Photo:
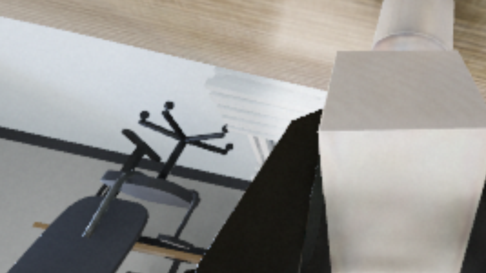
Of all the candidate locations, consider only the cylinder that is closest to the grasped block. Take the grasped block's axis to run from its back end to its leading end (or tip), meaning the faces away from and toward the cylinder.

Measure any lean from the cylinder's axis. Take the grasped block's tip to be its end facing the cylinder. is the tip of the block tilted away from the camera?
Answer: yes
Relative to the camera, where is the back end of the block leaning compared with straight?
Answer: Toward the camera
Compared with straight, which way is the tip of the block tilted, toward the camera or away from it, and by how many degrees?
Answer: Away from the camera, 22.3°
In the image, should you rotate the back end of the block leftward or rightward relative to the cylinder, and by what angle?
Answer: Leftward, 9.7°
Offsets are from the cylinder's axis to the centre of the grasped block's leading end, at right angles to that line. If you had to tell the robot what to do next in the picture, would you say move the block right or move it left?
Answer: I'd say move it right.
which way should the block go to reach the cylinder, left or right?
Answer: right
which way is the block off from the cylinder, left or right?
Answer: left
